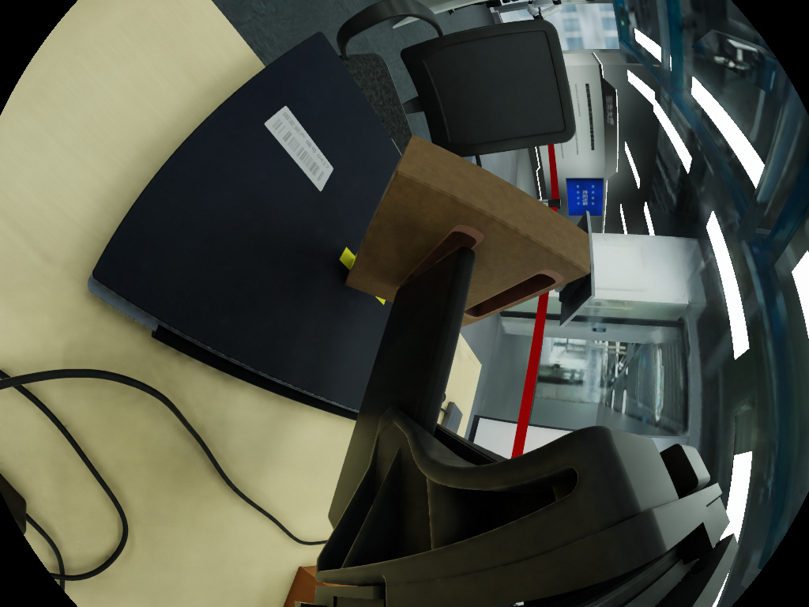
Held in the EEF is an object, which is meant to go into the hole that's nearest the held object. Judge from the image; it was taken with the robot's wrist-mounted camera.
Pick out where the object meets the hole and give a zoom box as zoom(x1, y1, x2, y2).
zoom(290, 190, 540, 440)
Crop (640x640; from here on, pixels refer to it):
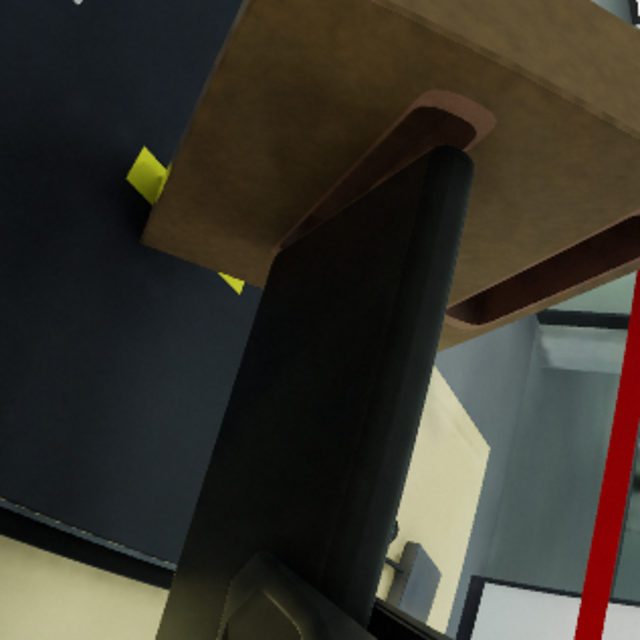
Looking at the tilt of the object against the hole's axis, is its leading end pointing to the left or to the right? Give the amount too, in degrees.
Right, 1°
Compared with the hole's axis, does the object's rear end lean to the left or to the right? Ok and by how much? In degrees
Left, 1°
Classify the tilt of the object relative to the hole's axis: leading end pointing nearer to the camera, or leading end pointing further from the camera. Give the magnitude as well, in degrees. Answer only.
0°
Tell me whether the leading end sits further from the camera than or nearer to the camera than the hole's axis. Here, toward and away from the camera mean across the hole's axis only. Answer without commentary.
Further
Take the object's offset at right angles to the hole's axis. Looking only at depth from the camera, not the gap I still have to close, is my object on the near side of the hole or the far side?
It's on the far side.
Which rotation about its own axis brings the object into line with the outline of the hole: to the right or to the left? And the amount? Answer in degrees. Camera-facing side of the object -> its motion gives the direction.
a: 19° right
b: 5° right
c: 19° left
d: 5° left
d
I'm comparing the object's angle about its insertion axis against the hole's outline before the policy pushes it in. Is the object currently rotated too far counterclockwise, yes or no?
No.
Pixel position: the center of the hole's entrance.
(360,200)
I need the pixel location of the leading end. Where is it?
(360,209)
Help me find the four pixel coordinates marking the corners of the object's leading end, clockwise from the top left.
(276,249), (444,133), (479,152), (302,261)
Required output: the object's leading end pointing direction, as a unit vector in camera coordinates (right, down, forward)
[0.27, -0.90, 0.35]
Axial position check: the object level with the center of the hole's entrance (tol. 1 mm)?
Yes
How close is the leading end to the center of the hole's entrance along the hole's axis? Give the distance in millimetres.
1 mm
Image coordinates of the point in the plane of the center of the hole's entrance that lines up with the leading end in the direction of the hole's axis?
(360,207)
